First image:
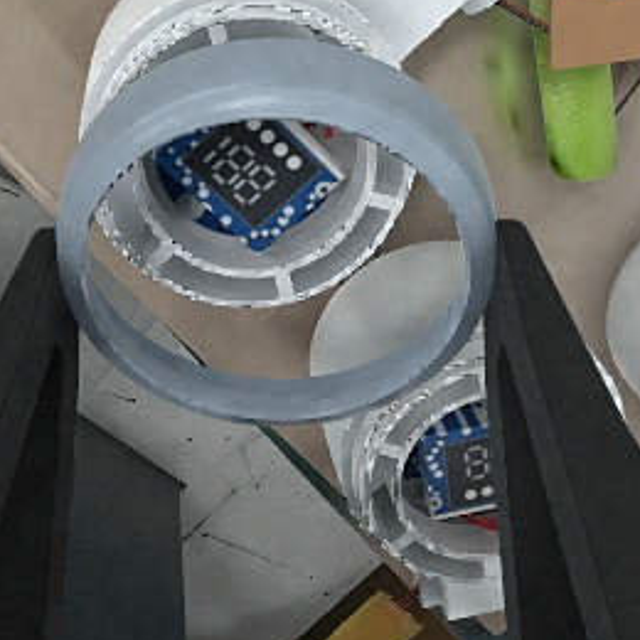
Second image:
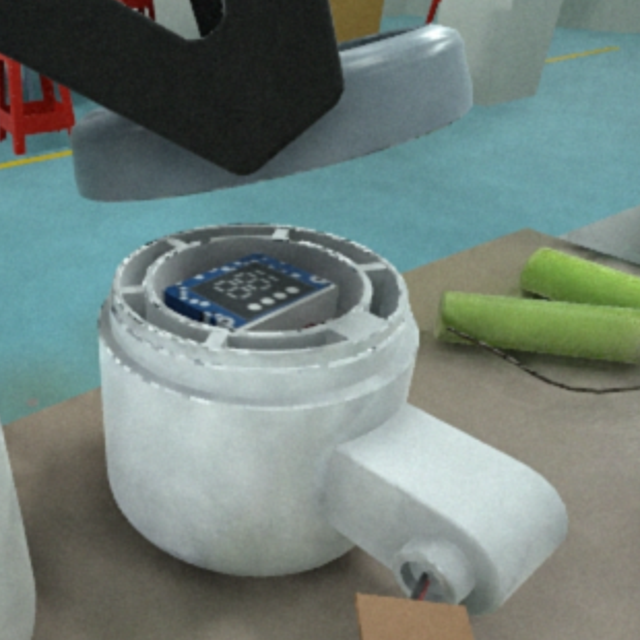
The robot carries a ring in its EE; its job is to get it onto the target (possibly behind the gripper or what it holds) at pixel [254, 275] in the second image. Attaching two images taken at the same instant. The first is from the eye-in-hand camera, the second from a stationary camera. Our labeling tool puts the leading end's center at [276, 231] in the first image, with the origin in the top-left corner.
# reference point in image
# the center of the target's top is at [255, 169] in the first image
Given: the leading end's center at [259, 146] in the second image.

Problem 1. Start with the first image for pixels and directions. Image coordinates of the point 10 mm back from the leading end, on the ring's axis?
[273, 277]
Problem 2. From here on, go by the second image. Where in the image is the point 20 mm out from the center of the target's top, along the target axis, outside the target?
[262, 165]
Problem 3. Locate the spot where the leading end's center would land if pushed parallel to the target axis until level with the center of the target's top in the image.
[250, 277]
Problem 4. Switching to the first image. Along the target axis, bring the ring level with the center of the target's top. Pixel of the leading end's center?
[258, 173]
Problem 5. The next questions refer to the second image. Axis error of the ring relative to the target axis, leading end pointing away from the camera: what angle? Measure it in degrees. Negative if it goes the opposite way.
-8
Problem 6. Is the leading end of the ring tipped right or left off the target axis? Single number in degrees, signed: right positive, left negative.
13
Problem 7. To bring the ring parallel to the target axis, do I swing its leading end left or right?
left
